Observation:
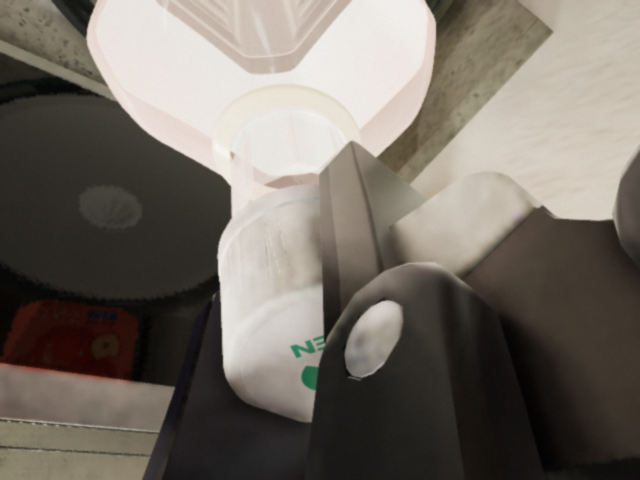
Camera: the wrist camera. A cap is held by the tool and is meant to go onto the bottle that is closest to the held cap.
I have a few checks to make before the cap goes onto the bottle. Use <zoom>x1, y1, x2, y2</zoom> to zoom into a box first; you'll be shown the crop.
<zoom>150, 80, 460, 390</zoom>
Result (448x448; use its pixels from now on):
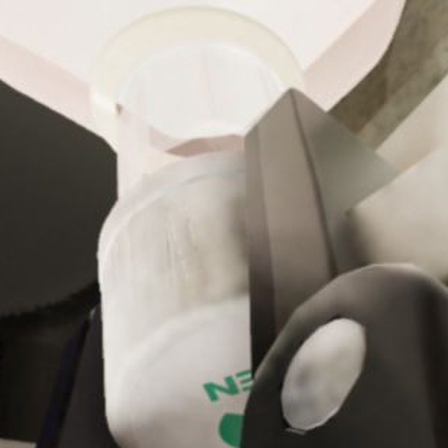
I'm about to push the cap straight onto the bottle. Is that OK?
Not yet. Swing the cap's tail end 9 degrees to the far side, pivoting on its leading end. Shift the cap 1.7 mm to the near side. Then guide it straight on.
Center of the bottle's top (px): [218, 199]
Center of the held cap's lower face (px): [228, 258]
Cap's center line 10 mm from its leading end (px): [240, 315]
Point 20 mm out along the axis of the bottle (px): [239, 326]
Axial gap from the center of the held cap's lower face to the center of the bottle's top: 8.7 mm
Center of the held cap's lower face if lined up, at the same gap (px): [226, 248]
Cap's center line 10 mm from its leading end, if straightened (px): [239, 325]
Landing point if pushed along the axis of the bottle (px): [220, 208]
